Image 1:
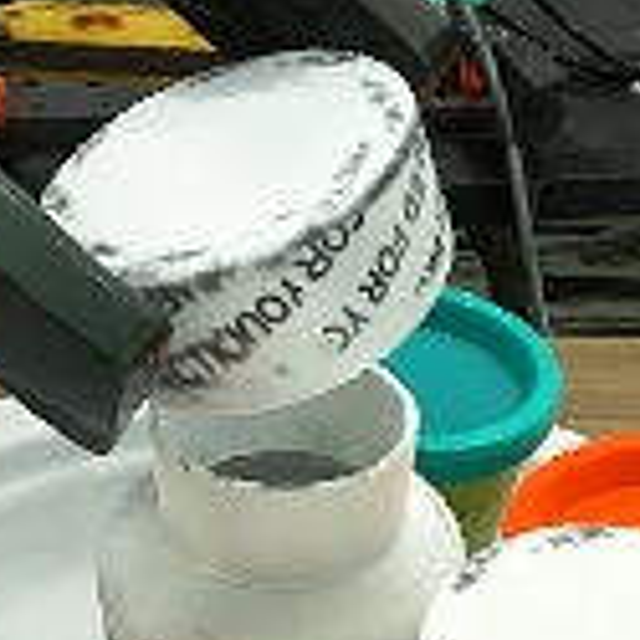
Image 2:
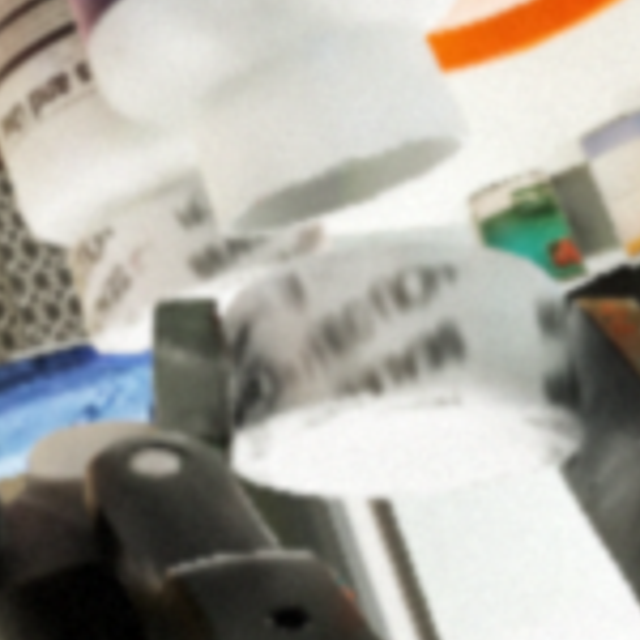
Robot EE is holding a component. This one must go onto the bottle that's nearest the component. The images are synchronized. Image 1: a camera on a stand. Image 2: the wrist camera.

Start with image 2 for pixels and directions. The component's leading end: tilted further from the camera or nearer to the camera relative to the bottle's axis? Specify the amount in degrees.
16° further

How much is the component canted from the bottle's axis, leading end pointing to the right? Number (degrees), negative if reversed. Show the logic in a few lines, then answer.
Leading end at (388, 304)
10 mm back along its center line: (396, 388)
If it were straight, that would be at (420, 388)
The difference has a component of 22.4 px to the left
At about 9.07 px/mm, that's 22.4 / 9.07 = 2.5 mm
Its rear end leans asin(2.5 / 10) = 14° that way, so its leading end points to the right
=> 14
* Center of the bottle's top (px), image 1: (284, 410)
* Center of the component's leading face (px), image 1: (284, 298)
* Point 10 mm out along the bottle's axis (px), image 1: (283, 333)
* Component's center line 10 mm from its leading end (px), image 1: (248, 219)
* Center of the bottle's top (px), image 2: (344, 188)
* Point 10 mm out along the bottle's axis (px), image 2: (375, 269)
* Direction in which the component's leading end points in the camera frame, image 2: [0.00, -0.91, 0.42]
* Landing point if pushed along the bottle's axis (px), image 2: (344, 189)
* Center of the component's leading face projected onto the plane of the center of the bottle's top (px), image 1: (285, 411)

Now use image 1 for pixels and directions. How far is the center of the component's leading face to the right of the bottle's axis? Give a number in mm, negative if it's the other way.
0.2
